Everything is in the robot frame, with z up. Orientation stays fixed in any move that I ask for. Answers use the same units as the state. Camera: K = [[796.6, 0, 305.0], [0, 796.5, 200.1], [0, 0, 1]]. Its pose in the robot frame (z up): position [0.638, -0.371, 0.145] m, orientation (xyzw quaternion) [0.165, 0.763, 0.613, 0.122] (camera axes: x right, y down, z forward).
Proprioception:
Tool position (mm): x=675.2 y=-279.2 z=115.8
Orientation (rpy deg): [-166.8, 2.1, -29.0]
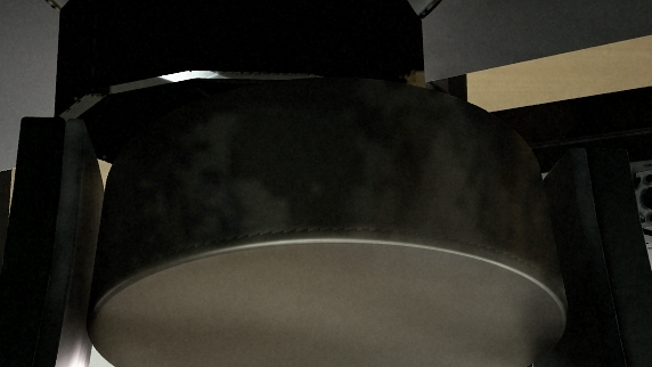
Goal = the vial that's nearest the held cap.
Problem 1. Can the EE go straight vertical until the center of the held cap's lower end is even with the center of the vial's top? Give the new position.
x=675.2 y=-279.2 z=105.4
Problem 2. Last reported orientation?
[-166.8, 2.1, -29.0]
